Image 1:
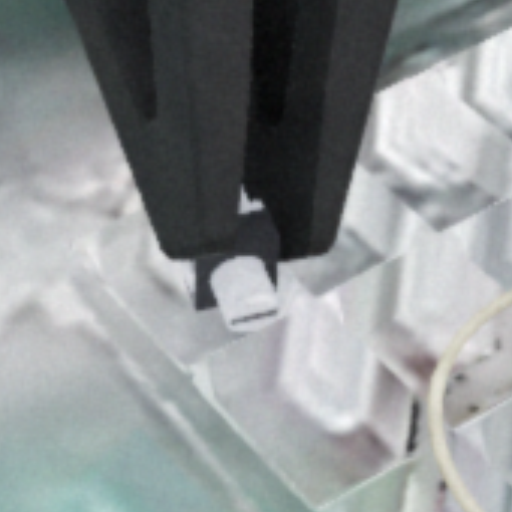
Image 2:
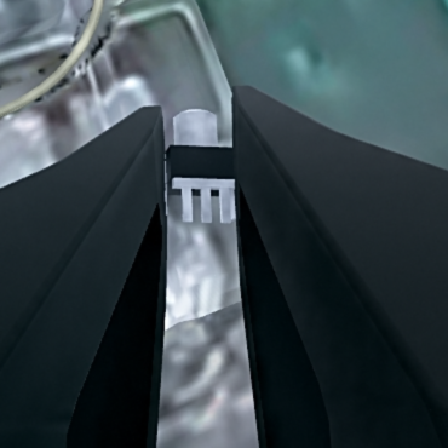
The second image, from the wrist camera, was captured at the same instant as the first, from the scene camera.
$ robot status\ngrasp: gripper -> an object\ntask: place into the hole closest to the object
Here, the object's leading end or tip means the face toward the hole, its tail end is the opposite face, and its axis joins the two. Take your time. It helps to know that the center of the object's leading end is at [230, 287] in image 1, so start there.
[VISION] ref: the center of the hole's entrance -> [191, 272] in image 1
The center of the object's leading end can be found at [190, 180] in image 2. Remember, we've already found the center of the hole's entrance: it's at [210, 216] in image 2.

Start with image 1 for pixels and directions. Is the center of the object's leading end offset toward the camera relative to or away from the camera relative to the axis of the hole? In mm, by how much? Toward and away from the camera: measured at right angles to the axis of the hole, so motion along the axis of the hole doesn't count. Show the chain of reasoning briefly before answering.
Image 1: leading end at [230, 287], hole at [191, 272]
Image 2: leading end at [190, 180], hole at [210, 216]
Let g be the gap along the axis, d the offset away from image 1's camera, and s the offset to the right in image 1
s ≈ 4.6 mm
In image 1 it looks -1.4 mm out along the axis: 0.72 g + 0.7 d - 0.01 s = -1.4
In image 2 it looks 1.0 mm out along the axis: 0.21 g - 0.85 d - 0.49 s = 1.0
Solving: g = 1.5 mm, d = -3.5 mm
Final answer: toward, 3.5 mm
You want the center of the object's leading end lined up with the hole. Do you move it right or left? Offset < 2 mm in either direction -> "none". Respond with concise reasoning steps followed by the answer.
Leading end at [230, 287], hole at [191, 272]
Gap along the axis ≈ 1.6 mm
Pushed straight in, it lands at [229, 297]
Its miss has a component of 39.8 px right
Scale that way ≈ 8.61 px/mm
Offset = 39.8 / 8.61 = 4.6 mm
Final answer: left
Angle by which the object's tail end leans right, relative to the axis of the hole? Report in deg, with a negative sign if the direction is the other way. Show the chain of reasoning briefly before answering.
Leading end at [230, 287]
10 mm back along its center line: [232, 229]
If it were straight, that would be at [236, 223]
The difference has a component of 4.2 px left
At about 9.12 px/mm, that's 4.2 / 9.12 = 0.5 mm
Its tail end leans asin(0.5 / 10) = 3° that way, so its leading end points right
Final answer: -3
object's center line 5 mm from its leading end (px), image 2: [197, 171]
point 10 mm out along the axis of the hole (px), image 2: [222, 206]
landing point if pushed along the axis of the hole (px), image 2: [188, 182]
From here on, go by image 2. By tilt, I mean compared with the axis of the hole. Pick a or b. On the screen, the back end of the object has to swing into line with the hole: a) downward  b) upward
a
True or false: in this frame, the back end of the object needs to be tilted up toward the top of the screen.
False
